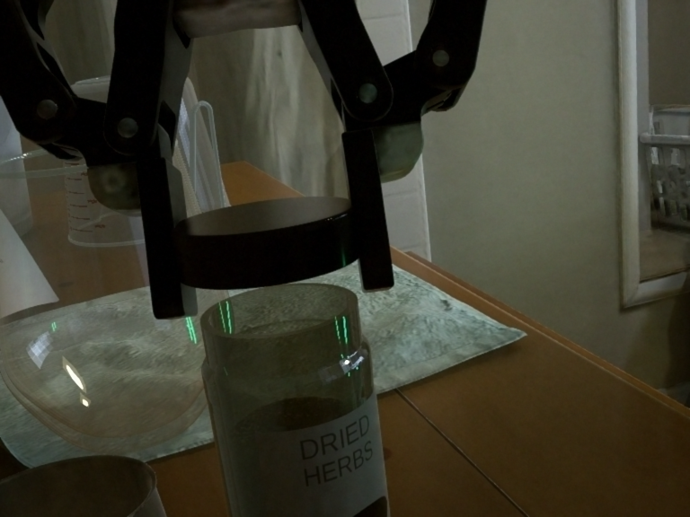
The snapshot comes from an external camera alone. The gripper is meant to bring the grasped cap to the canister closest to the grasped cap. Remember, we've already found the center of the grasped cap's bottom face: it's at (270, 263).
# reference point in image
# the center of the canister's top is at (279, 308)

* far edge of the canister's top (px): (275, 285)
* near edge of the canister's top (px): (283, 336)
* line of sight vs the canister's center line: 71 degrees
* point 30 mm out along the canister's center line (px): (261, 187)
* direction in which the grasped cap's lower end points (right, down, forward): [0.12, 0.97, 0.23]
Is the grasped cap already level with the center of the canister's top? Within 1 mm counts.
no
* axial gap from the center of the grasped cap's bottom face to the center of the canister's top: 11.7 mm
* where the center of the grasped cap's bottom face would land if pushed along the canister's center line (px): (277, 309)
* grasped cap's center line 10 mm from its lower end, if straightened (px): (264, 223)
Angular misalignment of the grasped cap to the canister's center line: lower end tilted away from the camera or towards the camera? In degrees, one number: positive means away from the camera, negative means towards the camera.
-3
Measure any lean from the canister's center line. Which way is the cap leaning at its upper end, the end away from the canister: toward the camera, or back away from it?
Back away from it
